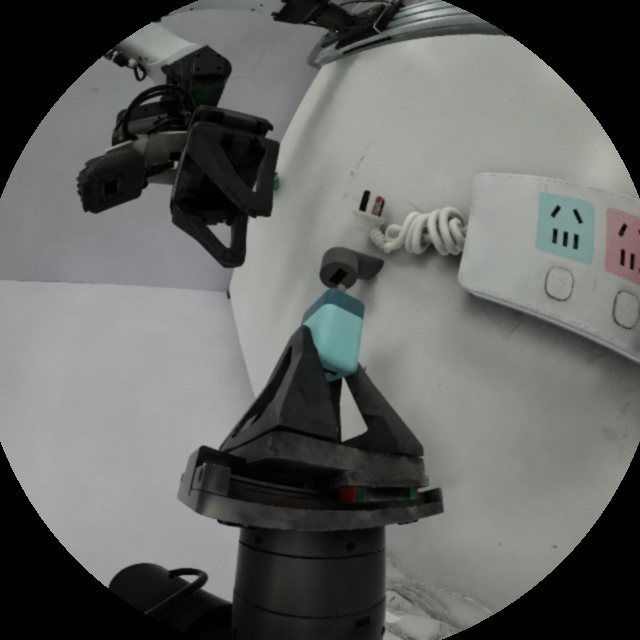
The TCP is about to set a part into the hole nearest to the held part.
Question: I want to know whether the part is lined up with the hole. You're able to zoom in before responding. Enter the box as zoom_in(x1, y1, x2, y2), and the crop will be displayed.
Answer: zoom_in(270, 230, 440, 400)
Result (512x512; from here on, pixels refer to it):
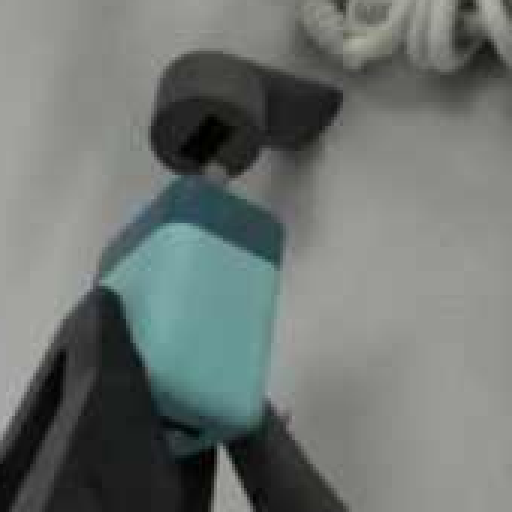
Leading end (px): [202, 180]
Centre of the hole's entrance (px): [205, 141]
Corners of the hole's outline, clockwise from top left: [210, 114], [236, 130], [201, 165], [175, 151]
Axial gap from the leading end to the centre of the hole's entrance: 25.0 mm
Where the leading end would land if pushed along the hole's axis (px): [209, 112]
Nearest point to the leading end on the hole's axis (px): [198, 209]
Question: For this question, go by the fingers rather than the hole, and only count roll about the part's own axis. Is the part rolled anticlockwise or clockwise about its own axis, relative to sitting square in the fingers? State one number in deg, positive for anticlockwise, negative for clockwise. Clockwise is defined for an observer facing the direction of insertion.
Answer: 5
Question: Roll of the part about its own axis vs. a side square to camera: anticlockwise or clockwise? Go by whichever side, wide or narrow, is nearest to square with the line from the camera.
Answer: Clockwise
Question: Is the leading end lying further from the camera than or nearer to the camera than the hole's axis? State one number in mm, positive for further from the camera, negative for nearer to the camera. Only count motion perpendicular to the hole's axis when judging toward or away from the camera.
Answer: -9.8
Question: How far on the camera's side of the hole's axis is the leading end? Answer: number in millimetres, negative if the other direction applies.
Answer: 9.8
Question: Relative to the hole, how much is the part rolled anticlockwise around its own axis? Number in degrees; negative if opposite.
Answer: 2
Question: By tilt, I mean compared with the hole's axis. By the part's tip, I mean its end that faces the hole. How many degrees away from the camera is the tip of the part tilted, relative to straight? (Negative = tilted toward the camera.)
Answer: -6°
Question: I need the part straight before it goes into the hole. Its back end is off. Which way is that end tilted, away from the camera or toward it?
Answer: Away from the camera.
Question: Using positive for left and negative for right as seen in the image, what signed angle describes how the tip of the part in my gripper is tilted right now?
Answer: -5°
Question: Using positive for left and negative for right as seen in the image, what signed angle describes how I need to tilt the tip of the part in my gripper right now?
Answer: 5°
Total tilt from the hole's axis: 8 degrees
